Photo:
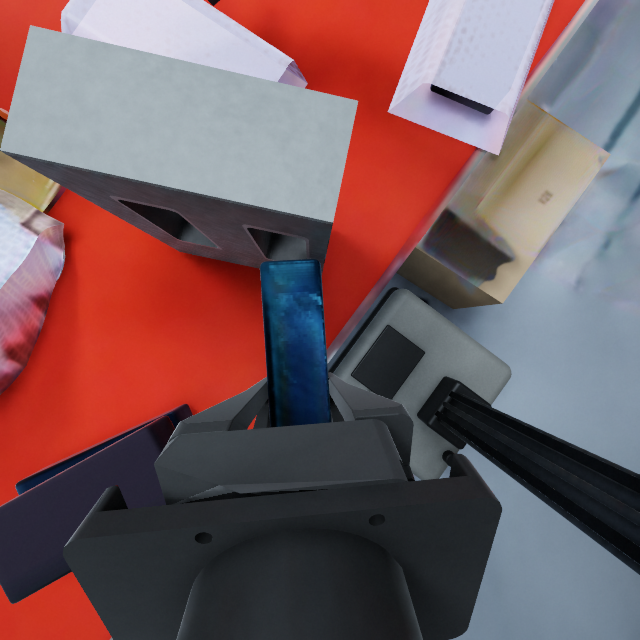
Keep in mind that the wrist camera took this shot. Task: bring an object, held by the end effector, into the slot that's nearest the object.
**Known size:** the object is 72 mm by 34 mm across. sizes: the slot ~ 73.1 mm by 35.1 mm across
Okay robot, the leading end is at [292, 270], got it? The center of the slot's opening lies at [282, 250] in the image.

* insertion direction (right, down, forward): [0.20, -0.98, 0.03]
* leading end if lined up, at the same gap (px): [278, 270]
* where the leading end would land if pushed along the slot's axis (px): [297, 250]

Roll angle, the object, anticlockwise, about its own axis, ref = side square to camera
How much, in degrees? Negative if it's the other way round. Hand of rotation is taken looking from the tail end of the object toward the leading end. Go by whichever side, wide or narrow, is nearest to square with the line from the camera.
2

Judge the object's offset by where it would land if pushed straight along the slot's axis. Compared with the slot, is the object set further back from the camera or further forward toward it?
Further forward

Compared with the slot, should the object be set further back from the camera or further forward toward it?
Further back

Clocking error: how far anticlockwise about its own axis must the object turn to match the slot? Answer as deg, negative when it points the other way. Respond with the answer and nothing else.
1
